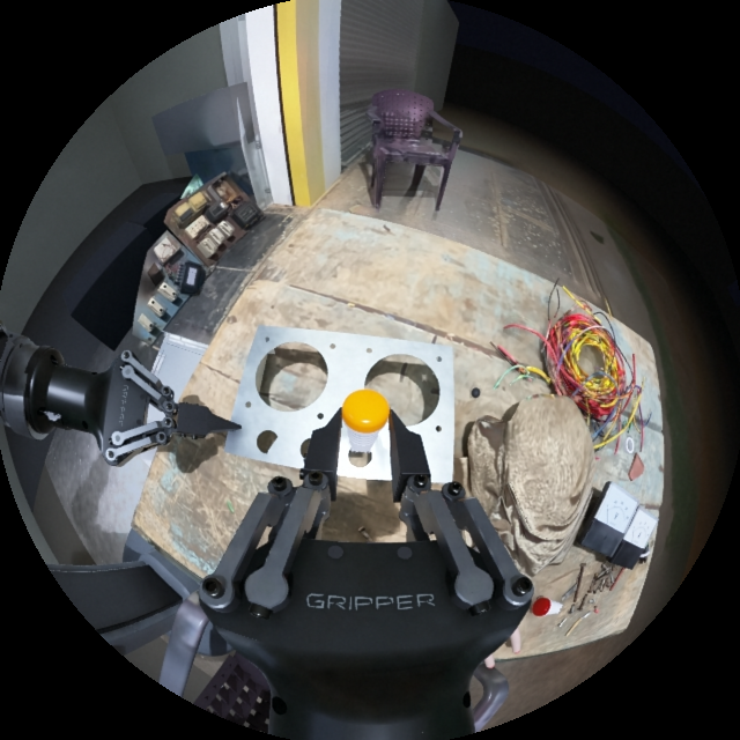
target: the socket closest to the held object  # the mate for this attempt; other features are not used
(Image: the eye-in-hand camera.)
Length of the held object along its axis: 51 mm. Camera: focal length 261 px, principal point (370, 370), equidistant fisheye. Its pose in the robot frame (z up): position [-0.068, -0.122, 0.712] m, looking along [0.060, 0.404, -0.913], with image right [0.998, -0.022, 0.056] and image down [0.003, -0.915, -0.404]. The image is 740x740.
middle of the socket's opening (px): (359, 456)
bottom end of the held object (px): (361, 446)
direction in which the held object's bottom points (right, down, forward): [-0.09, 0.71, 0.70]
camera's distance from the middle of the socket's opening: 22.3 cm
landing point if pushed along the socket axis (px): (360, 451)
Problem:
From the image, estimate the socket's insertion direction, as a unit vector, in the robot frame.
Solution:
[0.00, 0.00, -1.00]
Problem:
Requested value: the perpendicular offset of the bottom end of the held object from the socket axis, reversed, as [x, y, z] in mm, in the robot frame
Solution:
[-0.3, -4.0, 0.0]
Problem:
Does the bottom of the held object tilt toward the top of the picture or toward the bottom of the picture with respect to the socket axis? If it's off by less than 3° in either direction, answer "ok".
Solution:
down
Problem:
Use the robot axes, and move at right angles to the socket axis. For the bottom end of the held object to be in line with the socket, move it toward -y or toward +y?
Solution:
-y
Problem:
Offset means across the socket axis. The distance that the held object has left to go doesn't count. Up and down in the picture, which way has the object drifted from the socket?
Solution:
Up
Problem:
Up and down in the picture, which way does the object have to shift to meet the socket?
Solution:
Down
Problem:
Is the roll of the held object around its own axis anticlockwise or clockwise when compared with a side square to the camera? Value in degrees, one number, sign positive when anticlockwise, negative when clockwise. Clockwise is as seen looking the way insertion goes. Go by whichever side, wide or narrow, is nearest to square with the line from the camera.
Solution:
4.6
